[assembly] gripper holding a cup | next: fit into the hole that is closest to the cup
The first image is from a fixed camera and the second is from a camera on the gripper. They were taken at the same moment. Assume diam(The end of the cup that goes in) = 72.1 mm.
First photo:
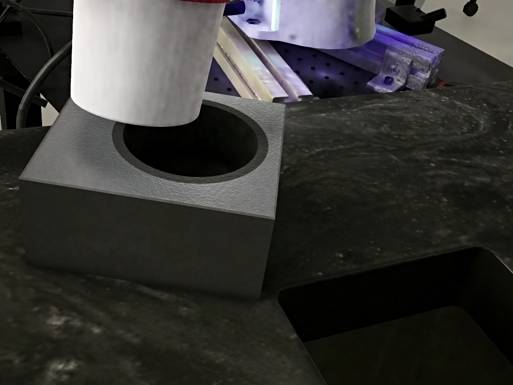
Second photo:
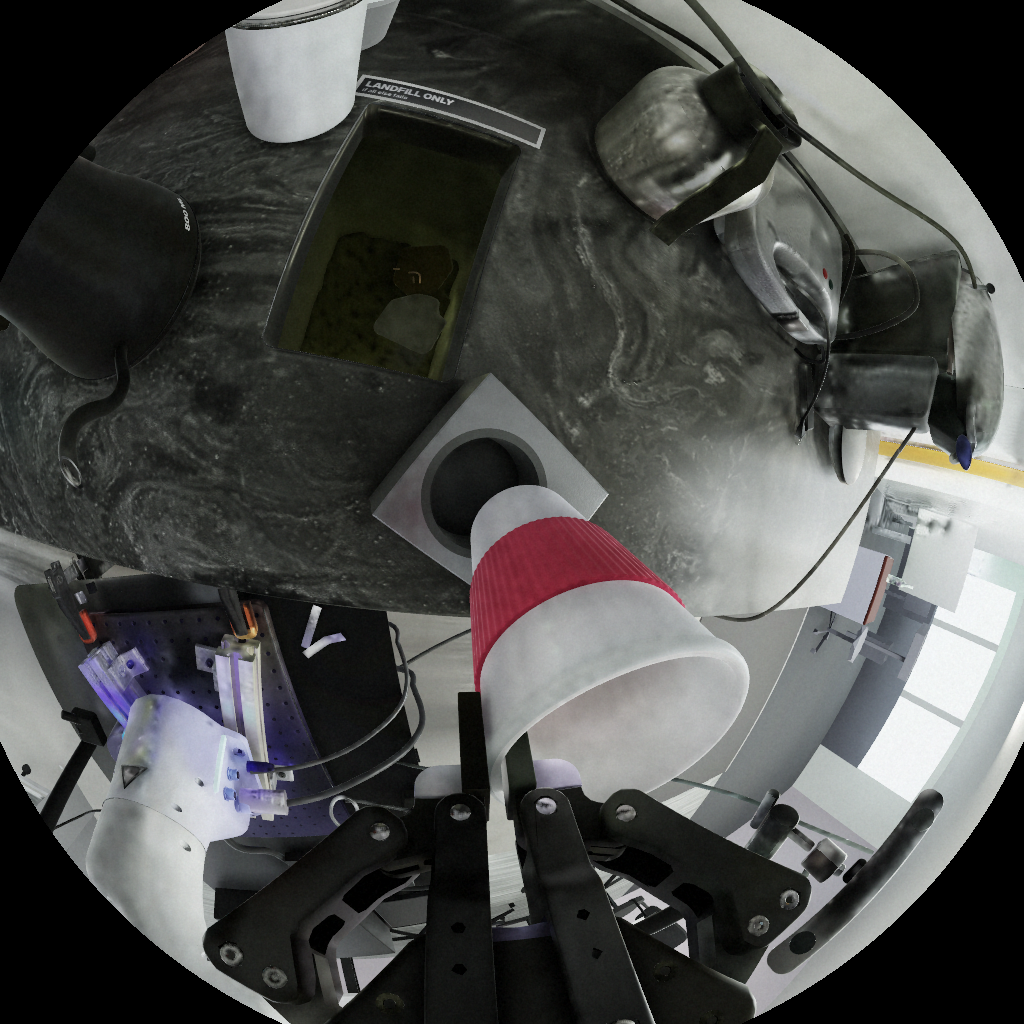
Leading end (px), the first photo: (135, 104)
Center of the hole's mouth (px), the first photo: (191, 136)
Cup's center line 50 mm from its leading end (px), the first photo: (148, 11)
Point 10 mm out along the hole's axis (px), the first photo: (192, 121)
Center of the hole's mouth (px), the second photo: (487, 495)
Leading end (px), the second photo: (523, 535)
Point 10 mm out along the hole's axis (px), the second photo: (492, 498)
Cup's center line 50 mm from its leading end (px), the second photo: (543, 576)
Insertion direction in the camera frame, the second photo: [-0.37, -0.22, 0.90]
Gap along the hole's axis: 0.011 m
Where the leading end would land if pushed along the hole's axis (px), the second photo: (517, 530)
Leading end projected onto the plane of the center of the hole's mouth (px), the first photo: (135, 122)
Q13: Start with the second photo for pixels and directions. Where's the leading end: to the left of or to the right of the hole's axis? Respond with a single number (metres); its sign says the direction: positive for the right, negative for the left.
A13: 0.020
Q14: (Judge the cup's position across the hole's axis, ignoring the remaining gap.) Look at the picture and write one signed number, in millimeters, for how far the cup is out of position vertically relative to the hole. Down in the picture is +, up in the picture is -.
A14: +25 mm
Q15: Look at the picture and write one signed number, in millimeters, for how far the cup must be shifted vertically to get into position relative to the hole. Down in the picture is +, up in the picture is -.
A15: -25 mm
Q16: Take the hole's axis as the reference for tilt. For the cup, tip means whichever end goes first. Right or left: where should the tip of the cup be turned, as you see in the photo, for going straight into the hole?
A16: left
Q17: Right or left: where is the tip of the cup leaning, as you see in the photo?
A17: right
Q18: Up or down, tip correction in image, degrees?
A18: Down 8°
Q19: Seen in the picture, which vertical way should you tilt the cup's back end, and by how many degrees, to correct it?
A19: Up, 8°
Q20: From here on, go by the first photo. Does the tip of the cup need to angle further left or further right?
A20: Further right
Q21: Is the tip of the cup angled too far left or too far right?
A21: Too far left
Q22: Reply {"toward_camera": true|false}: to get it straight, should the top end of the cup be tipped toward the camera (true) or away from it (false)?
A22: {"toward_camera": true}
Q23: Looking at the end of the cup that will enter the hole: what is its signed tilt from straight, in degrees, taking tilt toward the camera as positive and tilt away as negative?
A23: 13°
